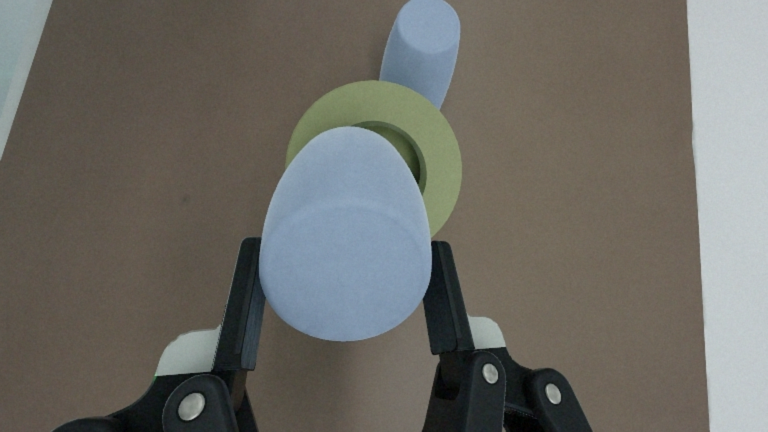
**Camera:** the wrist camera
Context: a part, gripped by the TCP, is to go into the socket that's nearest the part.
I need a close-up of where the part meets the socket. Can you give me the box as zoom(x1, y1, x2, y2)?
zoom(250, 60, 510, 320)
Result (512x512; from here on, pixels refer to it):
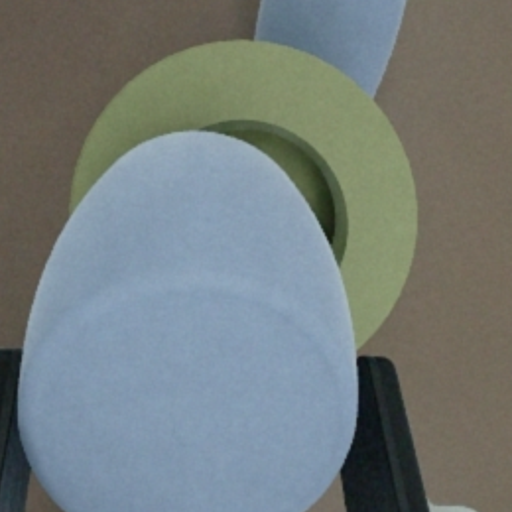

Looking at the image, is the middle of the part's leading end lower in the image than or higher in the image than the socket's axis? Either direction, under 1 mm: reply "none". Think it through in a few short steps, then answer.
Leading end at [199, 249], socket at [243, 230]
Gap along the axis ≈ 17.4 mm
Pushed straight in, it lands at [205, 243]
Its miss has a component of 13.2 px down in the image
Scale that way ≈ 2.66 px/mm
Offset = 13.2 / 2.66 = 5.0 mm
Answer: Lower

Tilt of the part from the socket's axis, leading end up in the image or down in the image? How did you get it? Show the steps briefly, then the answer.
Leading end at [199, 249]
50 mm back along its center line: [198, 303]
If it were straight, that would be at [174, 276]
The difference has a component of 27.0 px down in the image
At about 3.87 px/mm, that's 27.0 / 3.87 = 7.0 mm
Its tail end leans asin(7.0 / 50) = 8° that way, so its leading end points up in the image
Answer: Up

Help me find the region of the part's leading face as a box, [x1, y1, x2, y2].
[82, 131, 309, 350]

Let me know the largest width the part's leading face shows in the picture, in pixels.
228 px

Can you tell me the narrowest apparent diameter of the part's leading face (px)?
218 px

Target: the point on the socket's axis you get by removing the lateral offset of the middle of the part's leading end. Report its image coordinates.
[241, 235]
